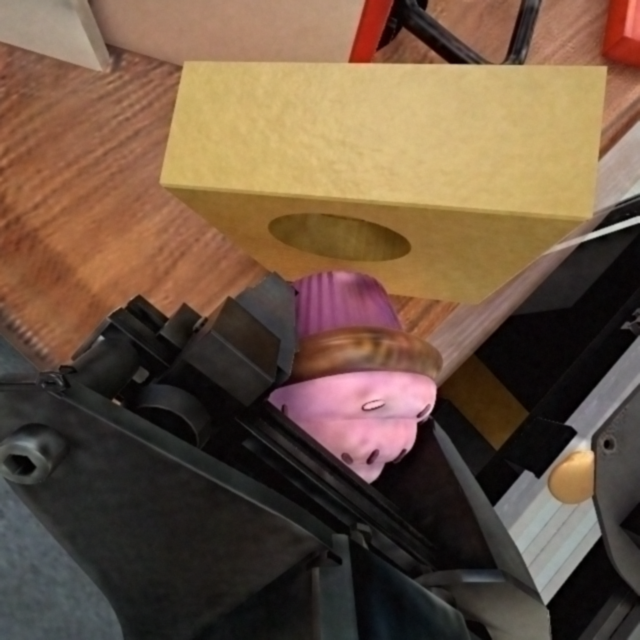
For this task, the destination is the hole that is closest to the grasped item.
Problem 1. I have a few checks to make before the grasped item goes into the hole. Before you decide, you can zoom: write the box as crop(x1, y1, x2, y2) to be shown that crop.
crop(120, 130, 500, 510)
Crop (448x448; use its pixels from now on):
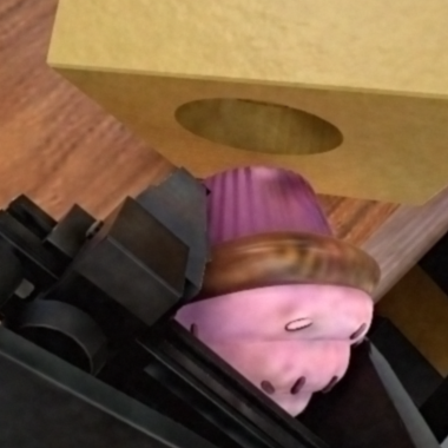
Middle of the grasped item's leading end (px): (248, 193)
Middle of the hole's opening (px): (257, 131)
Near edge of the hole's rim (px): (262, 101)
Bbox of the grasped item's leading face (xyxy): [186, 162, 311, 217]
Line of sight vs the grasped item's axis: 65°
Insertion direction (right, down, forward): [0.16, -0.98, 0.09]
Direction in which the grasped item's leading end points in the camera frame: [-0.08, -0.93, 0.37]
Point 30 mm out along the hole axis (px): (237, 256)
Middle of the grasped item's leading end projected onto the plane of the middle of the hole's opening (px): (257, 138)

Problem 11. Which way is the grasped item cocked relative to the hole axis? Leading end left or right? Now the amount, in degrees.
Left, 13°

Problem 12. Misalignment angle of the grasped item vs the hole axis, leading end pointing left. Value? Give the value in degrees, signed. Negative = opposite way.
+13

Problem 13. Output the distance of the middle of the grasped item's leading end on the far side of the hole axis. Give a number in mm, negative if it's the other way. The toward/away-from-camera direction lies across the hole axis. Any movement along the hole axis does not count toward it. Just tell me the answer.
+6.6

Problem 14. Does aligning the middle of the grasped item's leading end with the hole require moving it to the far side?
No

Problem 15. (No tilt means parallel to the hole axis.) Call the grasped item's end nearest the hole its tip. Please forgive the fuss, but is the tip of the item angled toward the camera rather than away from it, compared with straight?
No

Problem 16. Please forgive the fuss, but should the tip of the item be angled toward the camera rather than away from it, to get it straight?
Yes
